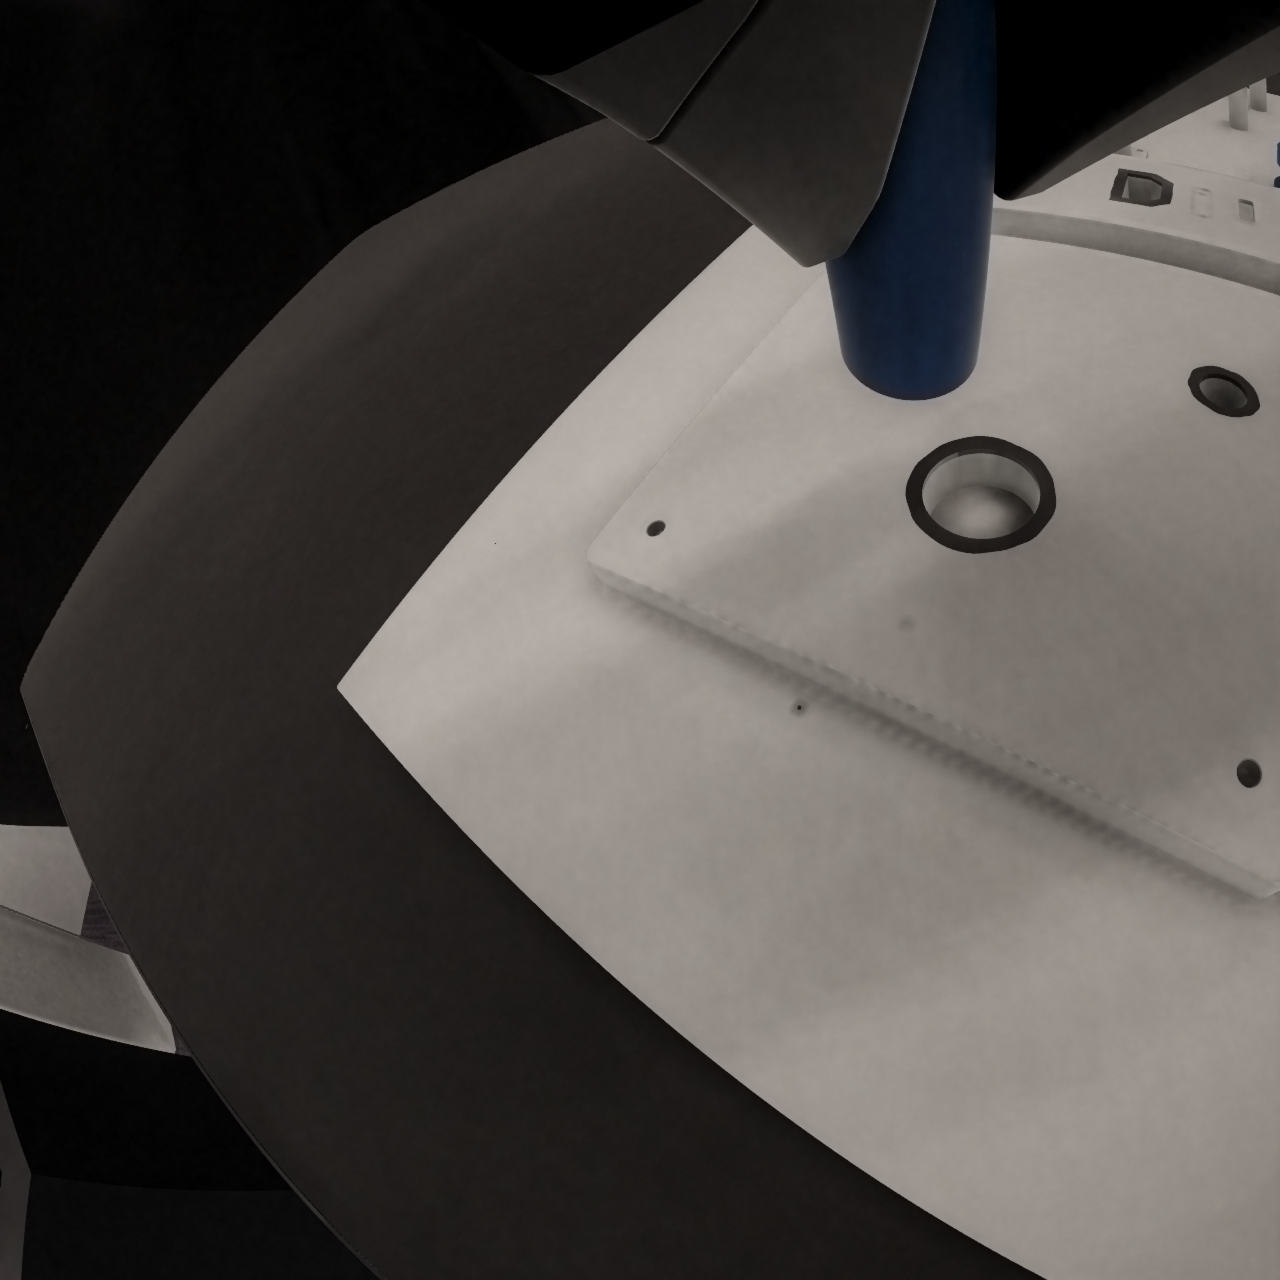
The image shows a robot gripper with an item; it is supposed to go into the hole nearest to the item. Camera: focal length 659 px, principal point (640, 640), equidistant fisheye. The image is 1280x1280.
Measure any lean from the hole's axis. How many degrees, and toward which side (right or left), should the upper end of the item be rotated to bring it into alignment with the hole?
7° to the left
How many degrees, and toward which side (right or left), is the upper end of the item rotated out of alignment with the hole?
7° to the right
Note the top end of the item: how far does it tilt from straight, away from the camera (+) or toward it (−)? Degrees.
-18°
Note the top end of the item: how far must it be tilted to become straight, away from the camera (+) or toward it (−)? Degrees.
18°
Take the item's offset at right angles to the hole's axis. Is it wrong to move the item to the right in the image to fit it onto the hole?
No
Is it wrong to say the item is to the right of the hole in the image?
Yes
